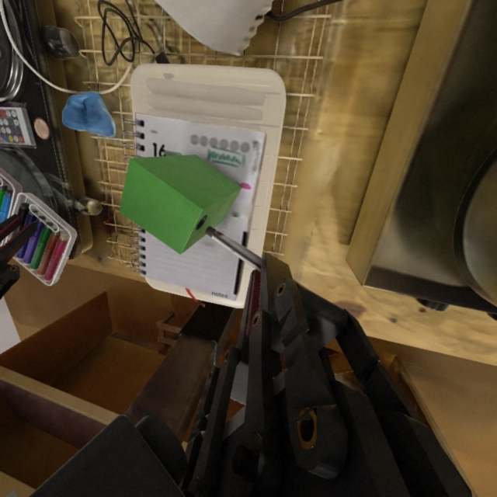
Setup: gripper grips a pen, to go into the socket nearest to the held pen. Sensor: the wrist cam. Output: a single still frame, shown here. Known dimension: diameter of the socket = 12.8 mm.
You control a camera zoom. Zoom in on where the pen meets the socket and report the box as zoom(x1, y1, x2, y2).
zoom(170, 180, 270, 280)
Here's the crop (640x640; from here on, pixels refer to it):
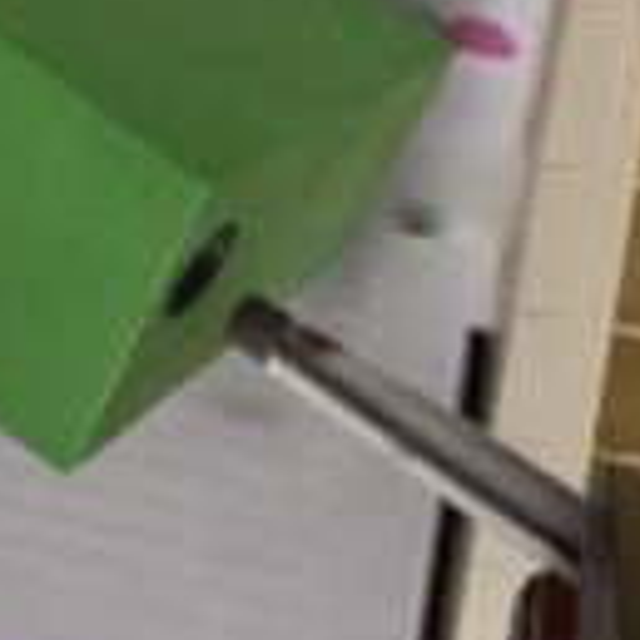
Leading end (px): (237, 313)
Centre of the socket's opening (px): (201, 271)
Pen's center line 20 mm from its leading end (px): (365, 398)
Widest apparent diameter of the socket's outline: 102 px
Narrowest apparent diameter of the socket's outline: 25 px
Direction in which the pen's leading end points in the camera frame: [-0.83, -0.55, 0.00]
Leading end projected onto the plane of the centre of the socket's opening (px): (203, 289)
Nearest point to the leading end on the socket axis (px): (237, 296)

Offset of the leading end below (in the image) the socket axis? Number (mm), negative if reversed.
+2

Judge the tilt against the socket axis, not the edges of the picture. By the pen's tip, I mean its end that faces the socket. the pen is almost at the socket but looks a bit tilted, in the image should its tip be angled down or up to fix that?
its tip should be angled up.

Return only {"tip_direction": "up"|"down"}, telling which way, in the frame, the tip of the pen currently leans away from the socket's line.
{"tip_direction": "down"}

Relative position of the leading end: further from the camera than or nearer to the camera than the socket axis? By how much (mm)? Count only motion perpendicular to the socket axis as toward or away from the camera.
Can't tell exactly from this view: probably between 3 mm further and 14 mm further. A closer look or another angle would help.

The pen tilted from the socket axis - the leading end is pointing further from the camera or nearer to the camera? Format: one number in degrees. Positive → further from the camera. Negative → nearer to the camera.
+1
